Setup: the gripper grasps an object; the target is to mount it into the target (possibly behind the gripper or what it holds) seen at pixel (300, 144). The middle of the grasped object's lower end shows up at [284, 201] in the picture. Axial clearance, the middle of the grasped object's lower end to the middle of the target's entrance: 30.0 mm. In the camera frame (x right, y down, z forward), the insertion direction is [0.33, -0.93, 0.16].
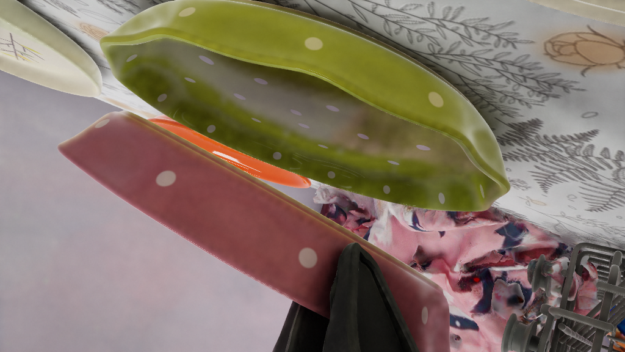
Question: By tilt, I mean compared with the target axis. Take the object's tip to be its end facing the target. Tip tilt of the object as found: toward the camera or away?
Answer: As found, the tip is tilted 3.4° toward the camera.
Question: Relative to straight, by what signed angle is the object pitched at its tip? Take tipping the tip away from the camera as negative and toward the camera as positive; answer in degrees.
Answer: +3.4°
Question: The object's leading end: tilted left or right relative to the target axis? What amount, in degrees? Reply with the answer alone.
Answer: right, 9.4 degrees
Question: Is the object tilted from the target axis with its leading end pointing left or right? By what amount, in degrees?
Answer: right, 9.4 degrees
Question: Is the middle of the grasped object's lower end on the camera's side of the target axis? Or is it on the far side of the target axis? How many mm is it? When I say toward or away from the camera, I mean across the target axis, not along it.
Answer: Unclear from this view: probably between 6.0 mm to the camera's side and 4.0 mm to the far side. A closer look or another angle would help.
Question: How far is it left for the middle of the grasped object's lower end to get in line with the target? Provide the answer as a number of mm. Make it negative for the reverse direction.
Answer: 1.9
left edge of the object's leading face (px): [133, 116]
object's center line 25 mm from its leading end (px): [259, 245]
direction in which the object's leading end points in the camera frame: [0.48, -0.87, 0.11]
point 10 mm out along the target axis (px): [294, 162]
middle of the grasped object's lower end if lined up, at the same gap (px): [280, 199]
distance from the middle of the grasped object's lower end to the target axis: 2.1 mm
